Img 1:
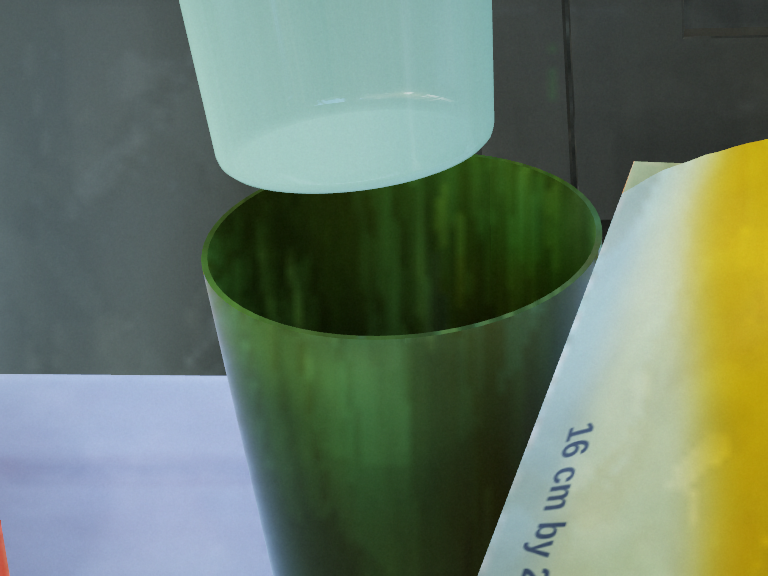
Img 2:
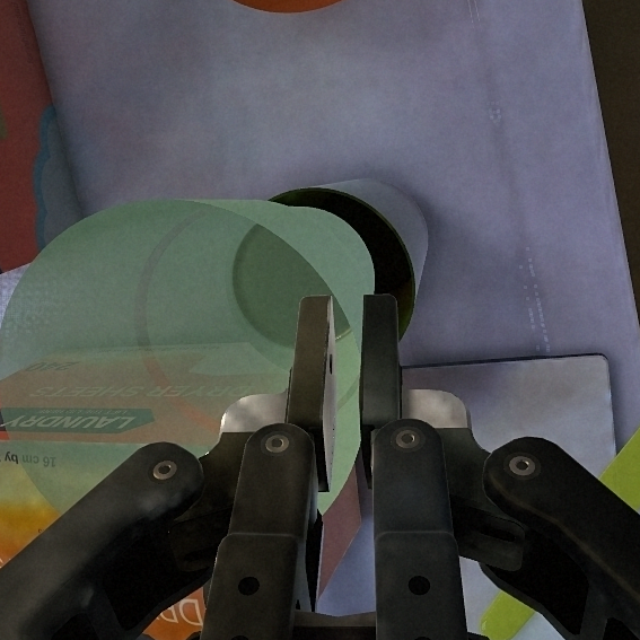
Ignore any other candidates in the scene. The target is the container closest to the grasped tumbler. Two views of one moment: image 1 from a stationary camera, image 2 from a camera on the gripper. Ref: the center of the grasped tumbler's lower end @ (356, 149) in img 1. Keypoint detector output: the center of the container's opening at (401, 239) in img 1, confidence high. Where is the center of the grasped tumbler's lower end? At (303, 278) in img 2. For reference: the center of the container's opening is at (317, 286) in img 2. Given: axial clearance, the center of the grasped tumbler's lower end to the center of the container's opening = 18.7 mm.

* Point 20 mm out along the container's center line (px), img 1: (393, 146)
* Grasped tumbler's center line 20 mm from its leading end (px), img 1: (343, 48)
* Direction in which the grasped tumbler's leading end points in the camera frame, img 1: [0.11, 0.92, 0.37]
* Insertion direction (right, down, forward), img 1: [0.08, 0.88, 0.47]
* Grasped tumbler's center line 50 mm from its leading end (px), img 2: (274, 304)
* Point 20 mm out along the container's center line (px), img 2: (303, 299)
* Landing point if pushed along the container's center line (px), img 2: (316, 267)
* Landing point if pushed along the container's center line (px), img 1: (364, 236)
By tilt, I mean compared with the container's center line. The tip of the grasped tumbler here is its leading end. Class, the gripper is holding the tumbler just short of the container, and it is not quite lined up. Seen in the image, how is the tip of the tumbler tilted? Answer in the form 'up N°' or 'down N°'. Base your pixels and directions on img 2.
down 4°
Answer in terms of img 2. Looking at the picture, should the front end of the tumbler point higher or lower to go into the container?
higher
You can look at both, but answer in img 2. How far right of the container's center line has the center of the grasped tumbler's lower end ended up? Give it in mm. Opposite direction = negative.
-0.4
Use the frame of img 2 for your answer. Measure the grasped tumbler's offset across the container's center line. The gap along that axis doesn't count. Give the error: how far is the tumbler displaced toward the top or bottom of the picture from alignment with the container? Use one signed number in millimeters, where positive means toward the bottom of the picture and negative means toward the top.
-7.6 mm
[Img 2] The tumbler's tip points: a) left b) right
a
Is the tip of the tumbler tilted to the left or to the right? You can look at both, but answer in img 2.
The tip is tilted to the left.
